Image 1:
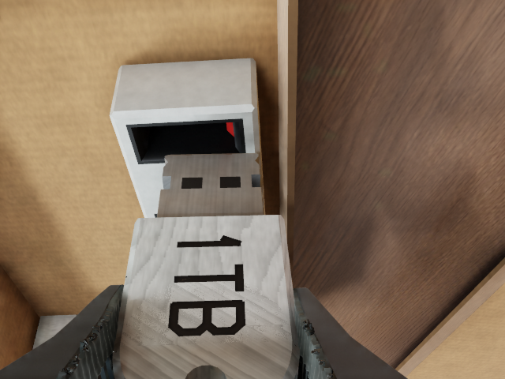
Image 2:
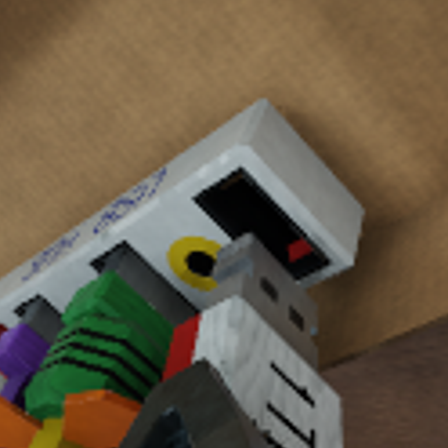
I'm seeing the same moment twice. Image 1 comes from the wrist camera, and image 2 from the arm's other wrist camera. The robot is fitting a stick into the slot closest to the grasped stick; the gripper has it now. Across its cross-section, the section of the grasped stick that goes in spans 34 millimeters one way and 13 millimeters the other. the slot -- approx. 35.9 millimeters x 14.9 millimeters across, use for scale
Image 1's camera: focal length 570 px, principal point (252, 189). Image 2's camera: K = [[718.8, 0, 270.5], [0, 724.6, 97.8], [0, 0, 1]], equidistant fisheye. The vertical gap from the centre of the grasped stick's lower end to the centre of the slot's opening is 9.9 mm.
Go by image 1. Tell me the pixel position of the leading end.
(212, 165)
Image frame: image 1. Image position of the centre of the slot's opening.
(188, 142)
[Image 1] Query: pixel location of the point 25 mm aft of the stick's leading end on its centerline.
(211, 210)
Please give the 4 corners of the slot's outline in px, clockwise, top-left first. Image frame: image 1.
(132, 128), (237, 122), (241, 155), (142, 160)
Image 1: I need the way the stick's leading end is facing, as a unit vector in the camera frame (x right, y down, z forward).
[-0.04, -0.64, 0.77]
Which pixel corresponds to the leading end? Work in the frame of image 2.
(268, 275)
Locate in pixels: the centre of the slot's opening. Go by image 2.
(262, 231)
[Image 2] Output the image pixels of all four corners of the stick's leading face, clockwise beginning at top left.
(217, 247), (250, 228), (317, 301), (284, 319)
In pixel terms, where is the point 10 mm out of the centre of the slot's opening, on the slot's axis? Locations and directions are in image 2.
(254, 252)
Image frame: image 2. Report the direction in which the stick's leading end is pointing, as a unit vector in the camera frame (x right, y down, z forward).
[0.05, -0.40, 0.92]
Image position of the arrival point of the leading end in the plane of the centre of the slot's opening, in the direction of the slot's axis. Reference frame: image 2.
(275, 254)
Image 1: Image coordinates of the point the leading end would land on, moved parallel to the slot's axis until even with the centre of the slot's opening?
(213, 146)
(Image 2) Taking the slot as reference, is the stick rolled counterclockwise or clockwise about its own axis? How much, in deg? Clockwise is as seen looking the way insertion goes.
4 degrees clockwise
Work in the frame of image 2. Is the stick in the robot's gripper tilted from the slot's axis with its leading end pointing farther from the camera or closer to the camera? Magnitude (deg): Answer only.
8 degrees farther
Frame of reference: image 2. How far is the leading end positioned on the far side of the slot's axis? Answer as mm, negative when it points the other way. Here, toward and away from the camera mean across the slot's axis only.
+7.5
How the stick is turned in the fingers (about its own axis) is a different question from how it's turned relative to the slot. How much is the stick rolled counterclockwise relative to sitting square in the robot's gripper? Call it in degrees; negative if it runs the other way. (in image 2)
0
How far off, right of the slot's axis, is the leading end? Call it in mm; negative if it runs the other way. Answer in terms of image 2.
+6.1
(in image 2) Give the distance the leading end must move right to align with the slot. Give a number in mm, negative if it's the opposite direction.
-6.1
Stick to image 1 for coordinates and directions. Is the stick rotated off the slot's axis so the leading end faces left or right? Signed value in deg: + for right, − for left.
0
